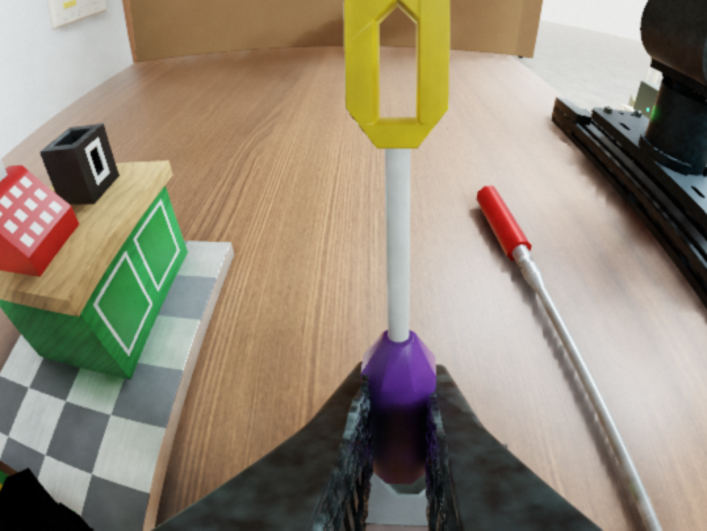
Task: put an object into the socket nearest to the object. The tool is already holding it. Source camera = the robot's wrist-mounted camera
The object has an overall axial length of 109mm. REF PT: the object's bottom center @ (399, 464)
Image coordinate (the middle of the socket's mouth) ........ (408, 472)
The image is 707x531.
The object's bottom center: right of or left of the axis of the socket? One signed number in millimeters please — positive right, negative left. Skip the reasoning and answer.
-4.5
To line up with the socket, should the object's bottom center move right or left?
Right
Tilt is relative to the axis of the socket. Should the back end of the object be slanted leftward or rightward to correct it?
It should be slanted rightward.
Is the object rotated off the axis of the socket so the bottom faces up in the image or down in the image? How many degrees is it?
Down, 15.4°
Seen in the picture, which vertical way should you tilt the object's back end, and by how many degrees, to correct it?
Down, 15.4°
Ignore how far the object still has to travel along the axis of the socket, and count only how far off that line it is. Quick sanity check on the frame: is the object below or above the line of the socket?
Below
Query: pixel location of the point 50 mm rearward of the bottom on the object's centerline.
(398, 319)
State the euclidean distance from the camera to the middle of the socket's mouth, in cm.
14.3 cm
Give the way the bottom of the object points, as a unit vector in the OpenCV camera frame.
[0.00, 0.93, 0.36]
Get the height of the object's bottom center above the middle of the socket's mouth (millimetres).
31.5 mm
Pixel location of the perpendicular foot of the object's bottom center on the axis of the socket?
(416, 442)
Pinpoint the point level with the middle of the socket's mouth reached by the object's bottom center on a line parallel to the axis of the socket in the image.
(395, 489)
